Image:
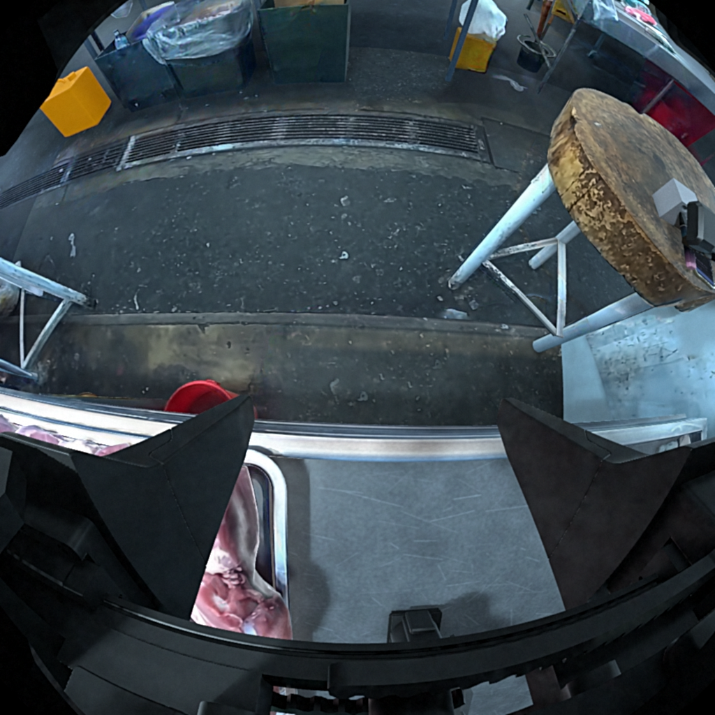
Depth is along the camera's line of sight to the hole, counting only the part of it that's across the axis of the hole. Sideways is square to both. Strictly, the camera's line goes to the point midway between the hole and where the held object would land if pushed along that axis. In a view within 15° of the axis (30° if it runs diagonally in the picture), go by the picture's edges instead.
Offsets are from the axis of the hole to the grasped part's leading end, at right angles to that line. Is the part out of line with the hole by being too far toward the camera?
No
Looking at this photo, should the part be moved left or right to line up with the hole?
It should be moved right.
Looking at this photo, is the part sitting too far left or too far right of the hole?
It's sitting too far left.
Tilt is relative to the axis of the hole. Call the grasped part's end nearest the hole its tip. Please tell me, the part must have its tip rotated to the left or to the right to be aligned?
To the left.
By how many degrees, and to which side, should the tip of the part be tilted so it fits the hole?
6° to the left
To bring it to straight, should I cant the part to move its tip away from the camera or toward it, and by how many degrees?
Tip away from the camera, 4°
